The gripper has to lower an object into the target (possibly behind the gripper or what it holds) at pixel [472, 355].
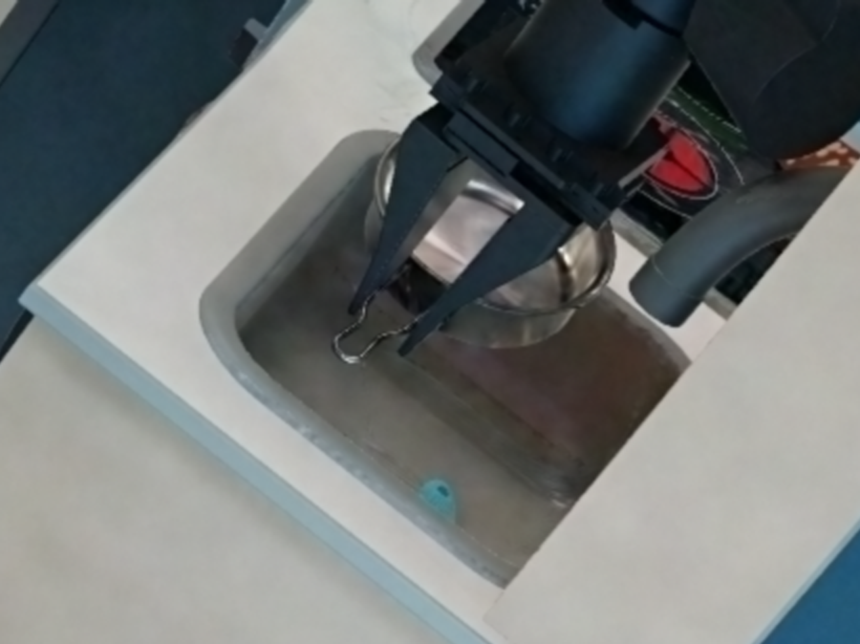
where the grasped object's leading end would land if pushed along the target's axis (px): (443, 298)
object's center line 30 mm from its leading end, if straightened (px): (509, 213)
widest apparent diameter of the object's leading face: 214 px
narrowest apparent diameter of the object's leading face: 140 px
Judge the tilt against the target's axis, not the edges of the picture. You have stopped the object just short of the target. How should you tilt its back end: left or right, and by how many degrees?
Right, 6°
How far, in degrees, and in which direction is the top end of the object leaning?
6° to the left
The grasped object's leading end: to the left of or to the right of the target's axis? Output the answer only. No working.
left
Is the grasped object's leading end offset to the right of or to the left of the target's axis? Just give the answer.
left
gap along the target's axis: 16.4 mm
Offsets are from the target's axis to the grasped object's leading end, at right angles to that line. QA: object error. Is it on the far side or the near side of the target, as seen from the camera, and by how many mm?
Far side, 21.5 mm
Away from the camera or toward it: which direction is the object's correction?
Toward the camera.
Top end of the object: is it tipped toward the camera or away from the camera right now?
toward
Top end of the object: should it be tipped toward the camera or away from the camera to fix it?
away
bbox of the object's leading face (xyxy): [365, 189, 566, 349]
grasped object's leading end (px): (466, 268)
